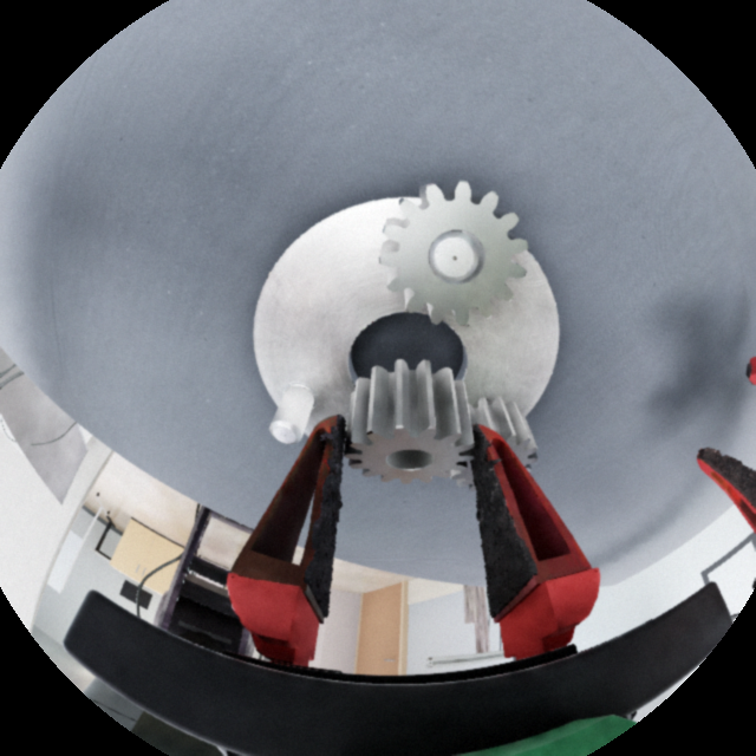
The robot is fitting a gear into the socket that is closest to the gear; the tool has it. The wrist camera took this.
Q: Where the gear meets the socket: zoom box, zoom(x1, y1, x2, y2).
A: zoom(290, 260, 520, 490)
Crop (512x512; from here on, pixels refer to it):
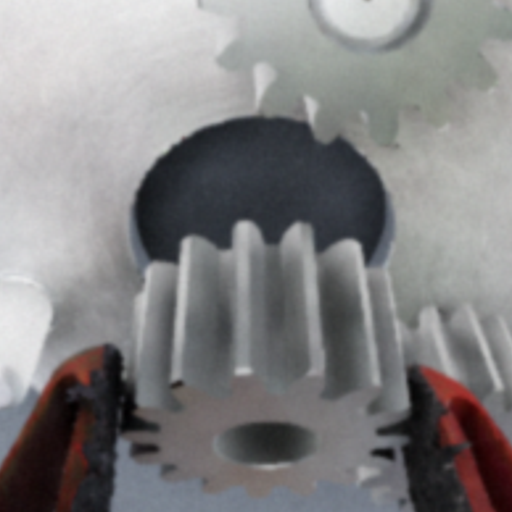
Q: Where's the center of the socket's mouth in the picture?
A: [262, 240]
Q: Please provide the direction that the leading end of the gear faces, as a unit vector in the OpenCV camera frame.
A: [0.05, -0.75, 0.66]
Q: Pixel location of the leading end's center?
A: [264, 308]
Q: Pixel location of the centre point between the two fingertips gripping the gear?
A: [263, 391]
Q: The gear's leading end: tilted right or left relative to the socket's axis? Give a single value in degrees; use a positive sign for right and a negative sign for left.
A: 1
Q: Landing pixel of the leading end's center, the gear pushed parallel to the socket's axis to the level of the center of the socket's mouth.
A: [262, 240]
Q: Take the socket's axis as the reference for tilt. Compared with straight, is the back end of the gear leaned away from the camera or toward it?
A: Away from the camera
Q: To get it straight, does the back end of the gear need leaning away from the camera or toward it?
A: Toward the camera
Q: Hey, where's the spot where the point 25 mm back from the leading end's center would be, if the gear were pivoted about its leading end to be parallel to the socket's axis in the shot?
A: [268, 423]
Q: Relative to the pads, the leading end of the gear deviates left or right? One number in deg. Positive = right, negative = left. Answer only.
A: 0
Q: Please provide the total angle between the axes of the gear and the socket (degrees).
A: 13 deg
